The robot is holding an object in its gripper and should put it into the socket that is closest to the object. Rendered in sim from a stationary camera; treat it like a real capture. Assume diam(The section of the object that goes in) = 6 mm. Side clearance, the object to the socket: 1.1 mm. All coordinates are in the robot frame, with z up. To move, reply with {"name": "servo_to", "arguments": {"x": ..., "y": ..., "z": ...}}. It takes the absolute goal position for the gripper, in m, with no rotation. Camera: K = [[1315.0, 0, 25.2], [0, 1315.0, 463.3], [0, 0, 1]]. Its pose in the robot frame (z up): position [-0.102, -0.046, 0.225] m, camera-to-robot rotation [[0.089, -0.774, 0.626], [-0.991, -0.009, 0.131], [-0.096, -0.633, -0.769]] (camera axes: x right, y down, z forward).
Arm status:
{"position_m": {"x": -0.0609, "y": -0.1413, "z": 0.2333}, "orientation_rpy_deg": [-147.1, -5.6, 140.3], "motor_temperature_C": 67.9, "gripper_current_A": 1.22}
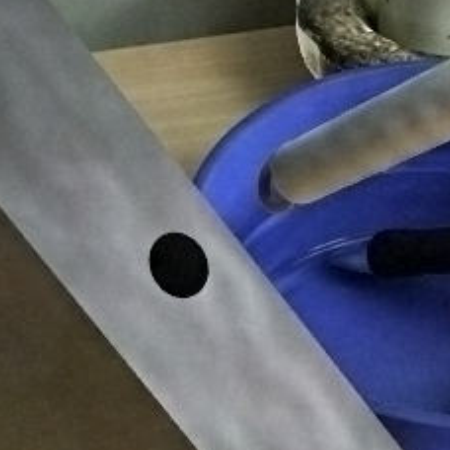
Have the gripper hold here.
{"name": "servo_to", "arguments": {"x": -0.0609, "y": -0.1413, "z": 0.2333}}

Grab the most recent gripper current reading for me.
1.22 A
